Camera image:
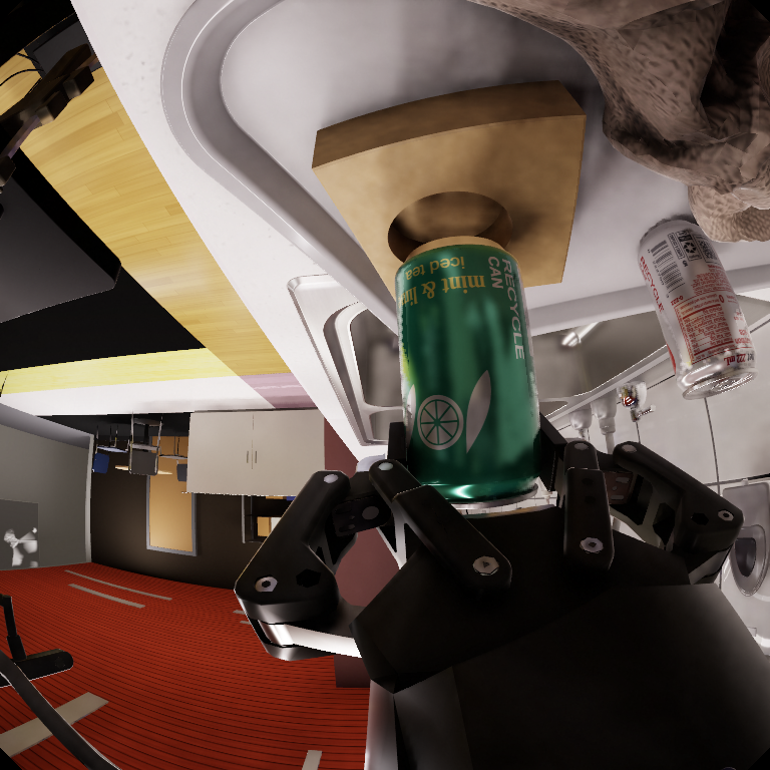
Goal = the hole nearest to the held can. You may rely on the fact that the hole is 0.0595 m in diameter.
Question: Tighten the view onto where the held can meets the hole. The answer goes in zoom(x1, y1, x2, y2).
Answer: zoom(200, 50, 650, 500)
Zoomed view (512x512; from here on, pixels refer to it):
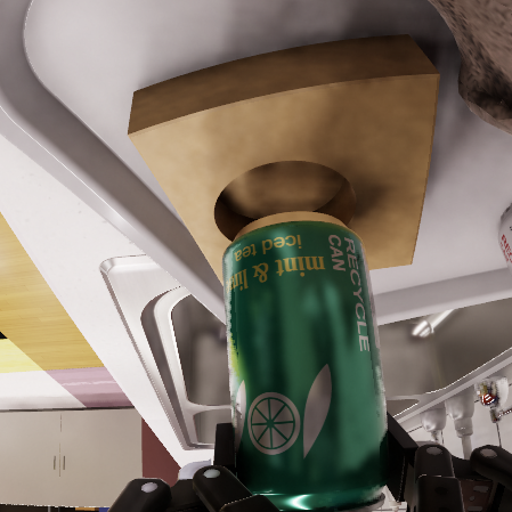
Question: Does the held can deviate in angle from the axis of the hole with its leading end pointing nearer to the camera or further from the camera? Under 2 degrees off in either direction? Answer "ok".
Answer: Nearer
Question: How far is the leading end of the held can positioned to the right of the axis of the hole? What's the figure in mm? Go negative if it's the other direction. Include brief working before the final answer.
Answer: Leading end at (291, 238), hole at (285, 212)
Gap along the axis ≈ 11.5 mm
Pushed straight in, it lands at (287, 216)
Its miss has a component of 0.6 px to the right
Scale that way ≈ 2.39 px/mm
Offset = 0.6 / 2.39 = 0.3 mm
Answer: 0.3
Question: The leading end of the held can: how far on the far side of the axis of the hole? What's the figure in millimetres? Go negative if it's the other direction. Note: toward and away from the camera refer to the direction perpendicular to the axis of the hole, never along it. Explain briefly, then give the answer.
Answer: Leading end at (291, 238), hole at (285, 212)
Gap along the axis ≈ 11.5 mm
Pushed straight in, it lands at (287, 216)
Its miss has a component of 4.3 px further from the camera
Scale that way ≈ 1.49 px/mm
Offset = 4.3 / 1.49 = 2.9 mm
Answer: 2.9
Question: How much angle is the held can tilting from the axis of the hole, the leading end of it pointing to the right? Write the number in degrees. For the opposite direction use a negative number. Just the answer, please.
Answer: 2
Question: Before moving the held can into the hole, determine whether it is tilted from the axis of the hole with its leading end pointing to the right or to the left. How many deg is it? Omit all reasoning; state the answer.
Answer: Right, 2 degrees
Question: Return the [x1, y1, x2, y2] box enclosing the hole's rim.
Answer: [214, 160, 356, 252]
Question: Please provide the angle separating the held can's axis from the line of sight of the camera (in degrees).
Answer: 65 degrees
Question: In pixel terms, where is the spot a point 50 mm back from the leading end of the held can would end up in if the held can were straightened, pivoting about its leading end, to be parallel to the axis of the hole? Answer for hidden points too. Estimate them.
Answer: (308, 352)
